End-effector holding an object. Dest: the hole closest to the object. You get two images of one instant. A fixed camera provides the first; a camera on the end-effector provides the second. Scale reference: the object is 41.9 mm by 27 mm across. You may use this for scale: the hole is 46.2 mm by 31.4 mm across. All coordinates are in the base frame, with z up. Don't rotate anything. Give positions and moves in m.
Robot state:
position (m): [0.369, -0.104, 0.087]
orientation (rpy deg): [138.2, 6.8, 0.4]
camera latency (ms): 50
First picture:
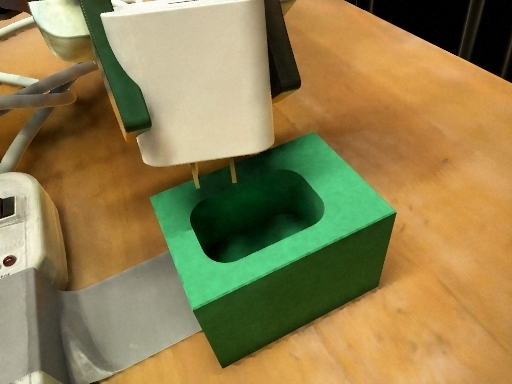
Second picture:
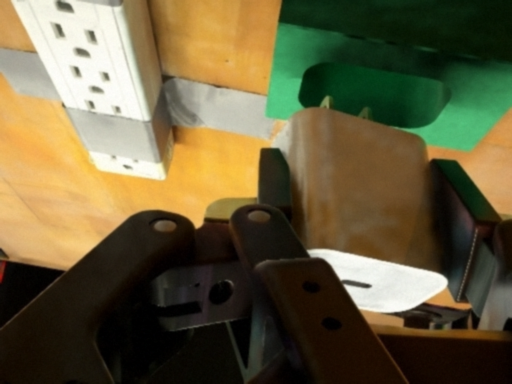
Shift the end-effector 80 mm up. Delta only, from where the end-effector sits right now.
[0.000, 0.000, 0.080]
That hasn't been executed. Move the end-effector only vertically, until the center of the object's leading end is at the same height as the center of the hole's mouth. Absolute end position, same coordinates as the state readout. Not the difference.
[0.369, -0.104, 0.076]
